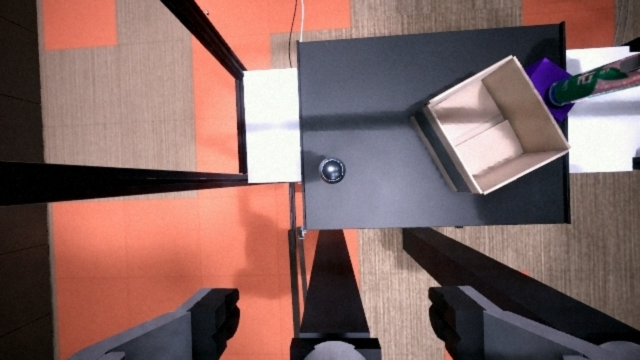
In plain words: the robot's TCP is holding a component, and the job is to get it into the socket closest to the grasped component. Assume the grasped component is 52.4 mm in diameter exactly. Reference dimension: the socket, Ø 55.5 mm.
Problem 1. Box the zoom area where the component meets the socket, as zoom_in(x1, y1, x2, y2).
zoom_in(480, 0, 640, 160)
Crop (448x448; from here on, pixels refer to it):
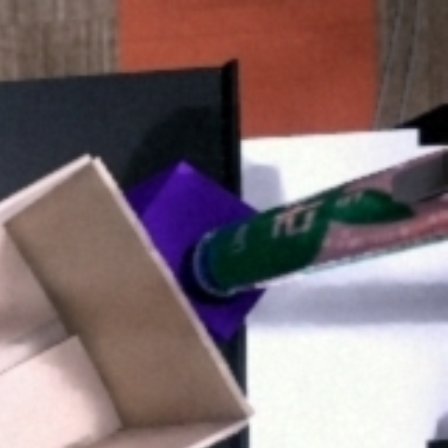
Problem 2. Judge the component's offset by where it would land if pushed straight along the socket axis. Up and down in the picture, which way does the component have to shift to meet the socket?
Down
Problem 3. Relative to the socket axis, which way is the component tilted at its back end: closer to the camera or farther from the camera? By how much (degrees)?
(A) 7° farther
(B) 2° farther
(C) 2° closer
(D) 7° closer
A
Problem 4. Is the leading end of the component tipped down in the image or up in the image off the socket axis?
Up
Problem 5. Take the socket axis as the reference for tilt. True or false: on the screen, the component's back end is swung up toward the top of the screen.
False
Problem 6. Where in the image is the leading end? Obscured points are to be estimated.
(222, 262)
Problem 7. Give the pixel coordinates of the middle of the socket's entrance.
(217, 270)
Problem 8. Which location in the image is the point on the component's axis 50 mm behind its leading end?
(319, 233)
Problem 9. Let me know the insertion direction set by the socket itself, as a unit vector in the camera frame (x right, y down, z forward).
[0.05, -0.01, 1.00]
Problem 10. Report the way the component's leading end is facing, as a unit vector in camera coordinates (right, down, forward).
[-0.09, -0.05, 0.99]
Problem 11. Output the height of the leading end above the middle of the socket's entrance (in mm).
5 mm
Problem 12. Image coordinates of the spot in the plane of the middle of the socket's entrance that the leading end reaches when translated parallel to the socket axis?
(214, 265)
